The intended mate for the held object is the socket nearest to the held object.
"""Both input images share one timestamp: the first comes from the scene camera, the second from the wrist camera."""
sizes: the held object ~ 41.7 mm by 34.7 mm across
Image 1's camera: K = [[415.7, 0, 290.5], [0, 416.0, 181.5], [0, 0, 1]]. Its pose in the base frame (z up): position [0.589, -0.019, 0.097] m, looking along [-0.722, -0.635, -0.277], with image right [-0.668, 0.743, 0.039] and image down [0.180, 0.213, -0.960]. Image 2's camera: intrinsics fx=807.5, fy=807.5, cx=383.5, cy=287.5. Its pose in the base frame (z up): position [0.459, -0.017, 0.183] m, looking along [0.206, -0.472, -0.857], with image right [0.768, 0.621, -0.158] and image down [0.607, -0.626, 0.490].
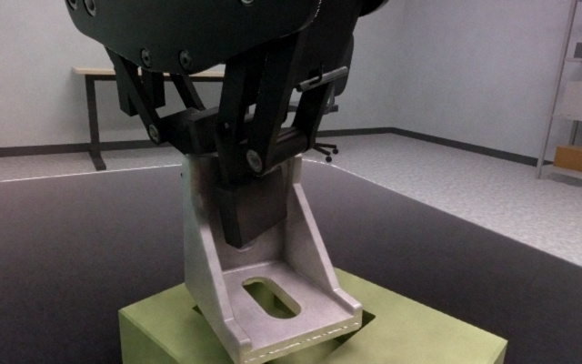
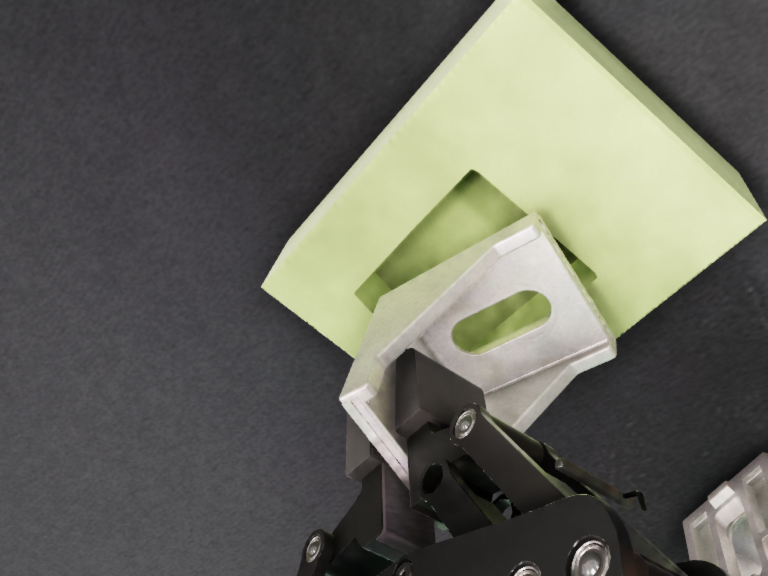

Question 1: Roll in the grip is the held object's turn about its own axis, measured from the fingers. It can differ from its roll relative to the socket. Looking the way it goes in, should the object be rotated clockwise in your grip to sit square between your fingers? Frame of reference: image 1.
No

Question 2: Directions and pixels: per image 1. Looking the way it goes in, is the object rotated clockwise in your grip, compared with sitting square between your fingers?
Yes

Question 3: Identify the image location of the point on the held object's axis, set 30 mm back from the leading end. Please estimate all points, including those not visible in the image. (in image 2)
[485, 392]

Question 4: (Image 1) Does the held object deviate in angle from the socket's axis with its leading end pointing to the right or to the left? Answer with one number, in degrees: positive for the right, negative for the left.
-1

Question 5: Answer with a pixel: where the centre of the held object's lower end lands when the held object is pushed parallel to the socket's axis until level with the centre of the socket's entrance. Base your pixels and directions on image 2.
[494, 305]

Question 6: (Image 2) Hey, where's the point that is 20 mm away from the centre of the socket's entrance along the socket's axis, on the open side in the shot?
[461, 336]

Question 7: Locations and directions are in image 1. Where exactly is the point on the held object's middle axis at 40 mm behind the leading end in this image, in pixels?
[272, 171]

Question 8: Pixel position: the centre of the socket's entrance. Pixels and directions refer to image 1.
[280, 311]

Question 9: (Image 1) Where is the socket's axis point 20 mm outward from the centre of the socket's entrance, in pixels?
[283, 248]

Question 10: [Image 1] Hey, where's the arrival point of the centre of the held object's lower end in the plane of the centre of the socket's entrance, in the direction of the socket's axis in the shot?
[264, 322]

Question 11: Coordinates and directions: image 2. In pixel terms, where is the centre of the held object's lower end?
[493, 313]

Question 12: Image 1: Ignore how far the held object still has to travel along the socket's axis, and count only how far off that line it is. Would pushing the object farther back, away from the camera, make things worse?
No

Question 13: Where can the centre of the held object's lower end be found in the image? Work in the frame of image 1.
[265, 311]

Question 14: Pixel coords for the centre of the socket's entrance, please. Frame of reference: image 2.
[467, 287]

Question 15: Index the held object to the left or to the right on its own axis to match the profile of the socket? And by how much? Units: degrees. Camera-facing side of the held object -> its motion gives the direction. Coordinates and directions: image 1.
Right, 16°

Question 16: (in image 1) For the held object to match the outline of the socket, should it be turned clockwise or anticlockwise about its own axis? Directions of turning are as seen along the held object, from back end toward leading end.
Anticlockwise

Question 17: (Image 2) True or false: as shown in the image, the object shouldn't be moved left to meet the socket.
False

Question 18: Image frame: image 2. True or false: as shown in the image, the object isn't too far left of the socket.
True
